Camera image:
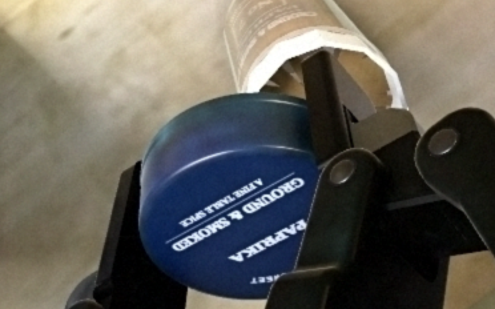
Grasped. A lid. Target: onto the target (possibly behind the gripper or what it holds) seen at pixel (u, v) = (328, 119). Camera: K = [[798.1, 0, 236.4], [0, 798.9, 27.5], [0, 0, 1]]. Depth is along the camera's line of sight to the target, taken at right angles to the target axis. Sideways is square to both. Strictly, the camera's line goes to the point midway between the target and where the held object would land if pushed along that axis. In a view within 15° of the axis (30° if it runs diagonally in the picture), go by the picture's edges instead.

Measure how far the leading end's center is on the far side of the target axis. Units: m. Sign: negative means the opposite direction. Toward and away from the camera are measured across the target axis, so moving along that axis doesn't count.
-0.0102
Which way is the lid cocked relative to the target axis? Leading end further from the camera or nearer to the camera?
Nearer
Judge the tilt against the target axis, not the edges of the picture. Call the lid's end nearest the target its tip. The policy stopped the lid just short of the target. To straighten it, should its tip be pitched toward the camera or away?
Its tip should be pitched away from the camera.
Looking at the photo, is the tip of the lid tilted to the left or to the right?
To the right.
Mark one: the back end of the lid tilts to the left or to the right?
left
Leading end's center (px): (254, 176)
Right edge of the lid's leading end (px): (364, 149)
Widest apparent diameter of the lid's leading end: 225 px
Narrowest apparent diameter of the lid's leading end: 155 px
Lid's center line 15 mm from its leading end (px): (257, 228)
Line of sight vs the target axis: 23°
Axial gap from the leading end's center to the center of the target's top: 0.0387 m
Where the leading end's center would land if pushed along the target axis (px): (239, 117)
